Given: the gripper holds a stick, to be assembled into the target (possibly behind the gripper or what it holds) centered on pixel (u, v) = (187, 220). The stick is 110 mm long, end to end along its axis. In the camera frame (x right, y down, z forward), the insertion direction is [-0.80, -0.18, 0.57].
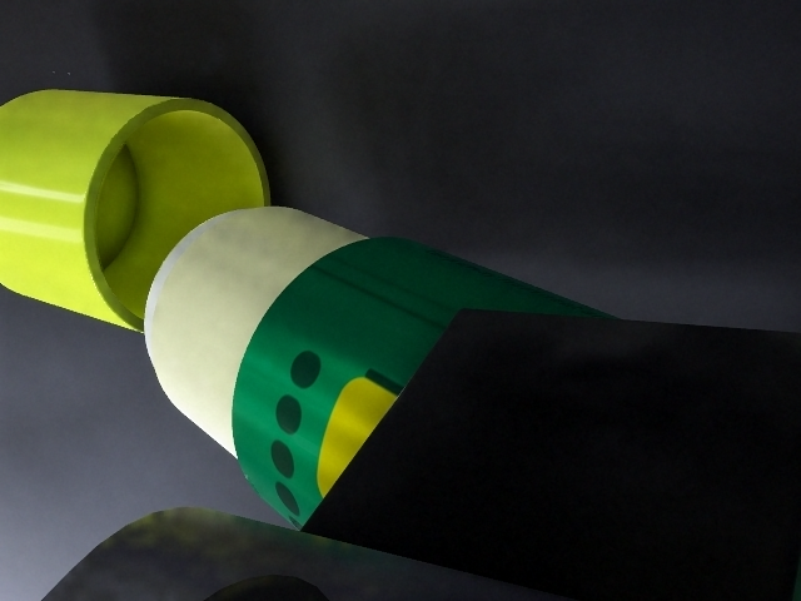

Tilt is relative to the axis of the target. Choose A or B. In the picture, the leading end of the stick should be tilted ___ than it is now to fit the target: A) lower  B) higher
A
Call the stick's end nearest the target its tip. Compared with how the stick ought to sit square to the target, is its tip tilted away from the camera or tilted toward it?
Away from the camera
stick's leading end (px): [240, 308]
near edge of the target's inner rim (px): [97, 196]
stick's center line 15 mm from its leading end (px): [309, 349]
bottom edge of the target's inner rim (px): [163, 326]
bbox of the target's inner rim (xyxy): [94, 110, 263, 326]
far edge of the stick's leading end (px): [320, 327]
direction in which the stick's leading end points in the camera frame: [-0.62, -0.29, 0.73]
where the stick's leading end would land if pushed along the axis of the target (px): [166, 289]
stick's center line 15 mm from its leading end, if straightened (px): [336, 333]
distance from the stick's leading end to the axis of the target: 9.2 mm
